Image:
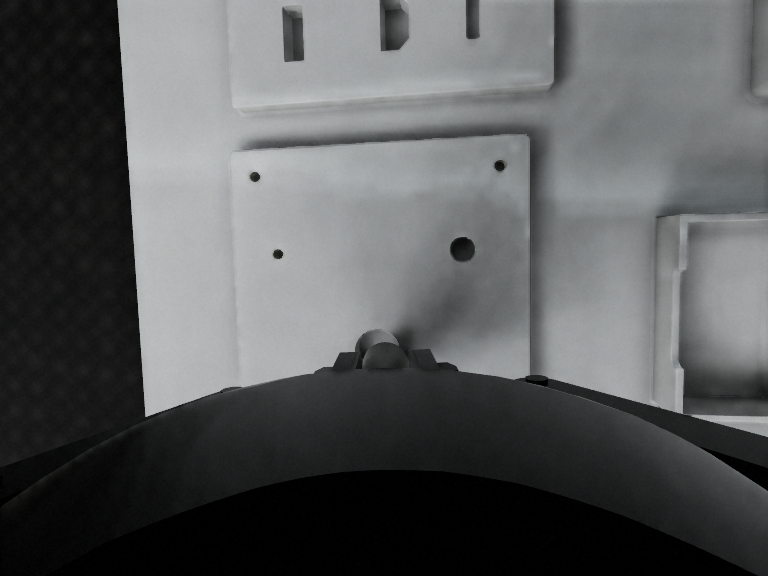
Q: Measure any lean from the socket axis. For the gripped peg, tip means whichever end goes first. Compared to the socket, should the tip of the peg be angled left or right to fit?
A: Right.
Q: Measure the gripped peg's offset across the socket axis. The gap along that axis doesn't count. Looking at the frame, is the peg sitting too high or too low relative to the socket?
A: Too low
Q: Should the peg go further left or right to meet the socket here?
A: left
